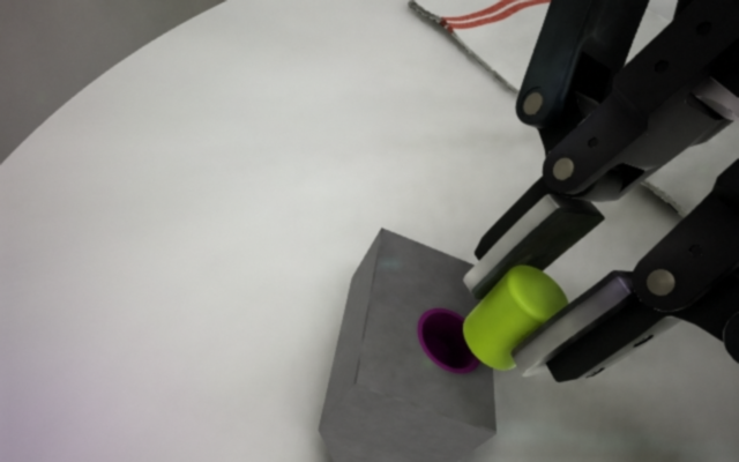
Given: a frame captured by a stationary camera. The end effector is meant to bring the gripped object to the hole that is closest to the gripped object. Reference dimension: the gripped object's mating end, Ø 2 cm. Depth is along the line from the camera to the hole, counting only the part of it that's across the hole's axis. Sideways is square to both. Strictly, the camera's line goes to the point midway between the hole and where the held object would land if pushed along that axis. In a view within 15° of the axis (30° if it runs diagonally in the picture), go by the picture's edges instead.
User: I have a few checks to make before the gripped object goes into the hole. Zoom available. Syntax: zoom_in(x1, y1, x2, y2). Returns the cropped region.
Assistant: zoom_in(340, 232, 570, 462)
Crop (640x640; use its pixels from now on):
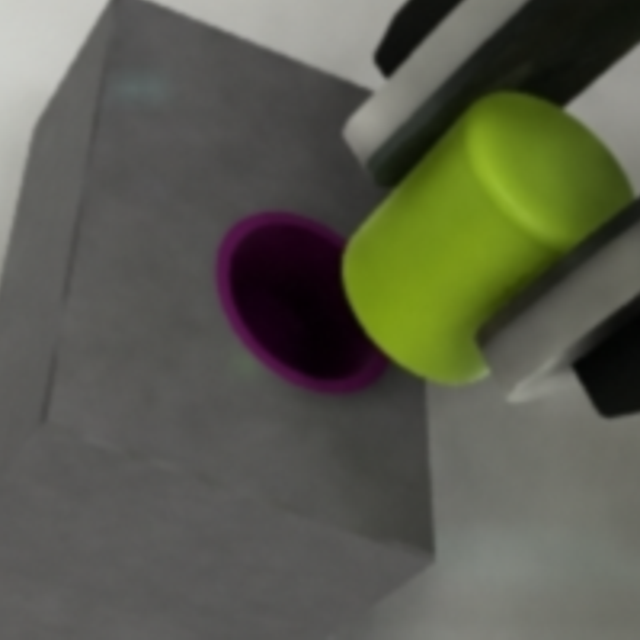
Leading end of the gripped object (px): (420, 301)
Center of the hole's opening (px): (306, 298)
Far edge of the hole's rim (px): (350, 256)
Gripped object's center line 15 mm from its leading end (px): (503, 224)
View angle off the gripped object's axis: 49 deg
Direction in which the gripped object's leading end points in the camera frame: [-0.39, 0.66, 0.65]
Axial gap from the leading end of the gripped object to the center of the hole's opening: 19.9 mm
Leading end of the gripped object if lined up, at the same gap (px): (391, 208)
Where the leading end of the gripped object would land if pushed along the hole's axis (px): (328, 388)
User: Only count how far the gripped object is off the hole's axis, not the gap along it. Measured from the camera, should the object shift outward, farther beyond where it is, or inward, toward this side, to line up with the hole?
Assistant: Outward
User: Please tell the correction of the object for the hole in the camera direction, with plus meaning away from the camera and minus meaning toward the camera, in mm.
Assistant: +7.7 mm
